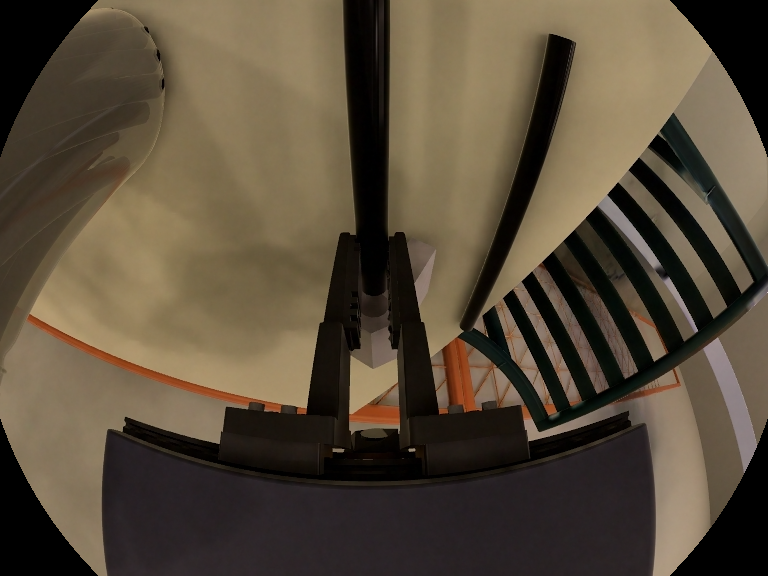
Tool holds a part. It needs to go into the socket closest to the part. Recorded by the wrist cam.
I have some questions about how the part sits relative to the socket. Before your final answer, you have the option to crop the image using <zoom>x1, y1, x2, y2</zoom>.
<zoom>310, 200, 460, 350</zoom>
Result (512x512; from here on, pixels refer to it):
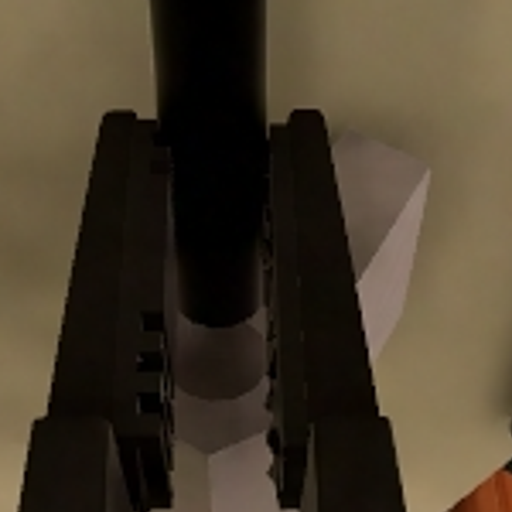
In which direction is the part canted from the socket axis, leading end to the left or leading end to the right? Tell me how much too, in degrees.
0.5° right
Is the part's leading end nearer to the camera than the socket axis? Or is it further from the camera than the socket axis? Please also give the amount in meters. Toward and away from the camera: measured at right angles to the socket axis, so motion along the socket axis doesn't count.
0.0041 m further
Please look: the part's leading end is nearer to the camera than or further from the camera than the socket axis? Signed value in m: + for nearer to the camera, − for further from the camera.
-0.0041
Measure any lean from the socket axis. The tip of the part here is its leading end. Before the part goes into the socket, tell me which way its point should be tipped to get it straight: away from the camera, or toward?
Away
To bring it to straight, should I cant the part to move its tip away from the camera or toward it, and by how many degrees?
Tip away from the camera, 2.0°
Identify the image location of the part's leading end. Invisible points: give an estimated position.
(218, 292)
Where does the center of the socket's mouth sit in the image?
(216, 356)
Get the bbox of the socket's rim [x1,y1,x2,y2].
[164, 315, 269, 401]
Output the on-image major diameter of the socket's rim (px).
104
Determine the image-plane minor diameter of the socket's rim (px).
85
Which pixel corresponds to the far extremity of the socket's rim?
(215, 314)
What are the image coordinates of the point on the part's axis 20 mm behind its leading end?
(214, 170)
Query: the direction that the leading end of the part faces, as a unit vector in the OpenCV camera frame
[0.00, 0.65, 0.76]
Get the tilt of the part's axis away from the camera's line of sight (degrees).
41.4
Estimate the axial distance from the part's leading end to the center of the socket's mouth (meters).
0.0079
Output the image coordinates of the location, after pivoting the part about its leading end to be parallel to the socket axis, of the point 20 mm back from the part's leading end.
(216, 174)
